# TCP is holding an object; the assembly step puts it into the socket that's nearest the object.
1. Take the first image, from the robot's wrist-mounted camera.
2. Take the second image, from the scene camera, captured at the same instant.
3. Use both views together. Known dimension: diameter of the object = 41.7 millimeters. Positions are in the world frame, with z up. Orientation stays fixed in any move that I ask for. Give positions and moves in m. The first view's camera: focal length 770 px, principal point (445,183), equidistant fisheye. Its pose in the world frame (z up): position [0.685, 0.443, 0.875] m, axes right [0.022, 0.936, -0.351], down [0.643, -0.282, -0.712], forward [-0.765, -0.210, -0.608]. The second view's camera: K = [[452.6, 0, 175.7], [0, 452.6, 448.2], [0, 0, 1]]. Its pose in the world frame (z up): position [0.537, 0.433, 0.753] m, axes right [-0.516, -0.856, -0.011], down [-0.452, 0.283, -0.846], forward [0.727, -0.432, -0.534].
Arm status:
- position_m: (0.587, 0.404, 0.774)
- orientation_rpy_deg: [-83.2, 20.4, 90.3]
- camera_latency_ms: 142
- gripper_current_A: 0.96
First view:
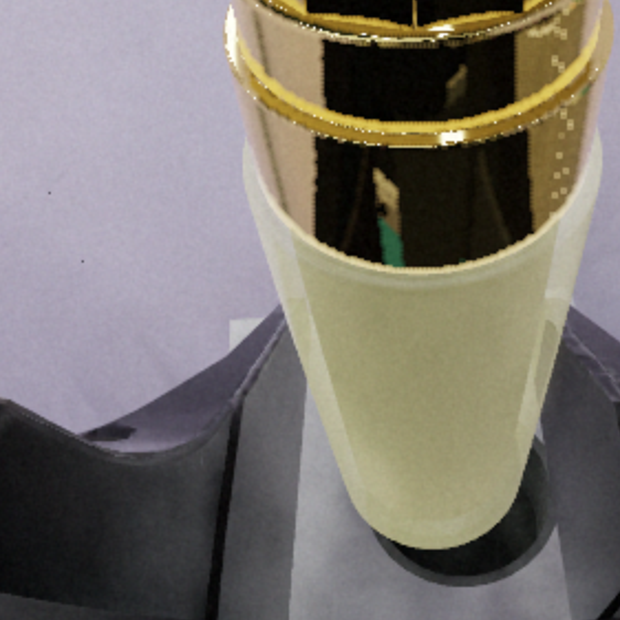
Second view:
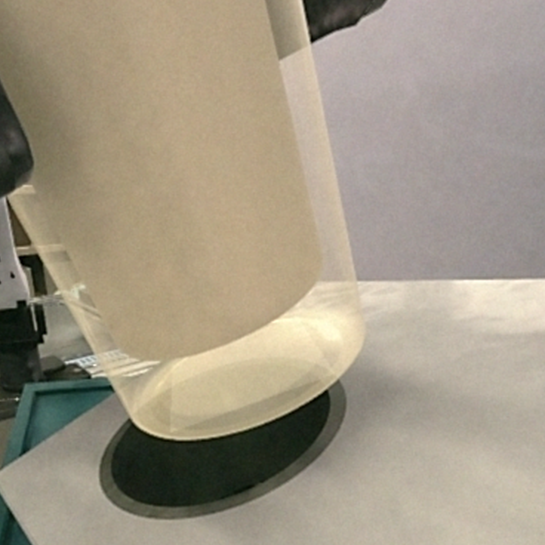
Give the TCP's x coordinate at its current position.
0.587
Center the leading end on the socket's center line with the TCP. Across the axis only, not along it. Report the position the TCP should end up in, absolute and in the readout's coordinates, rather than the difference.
(0.591, 0.410, 0.771)
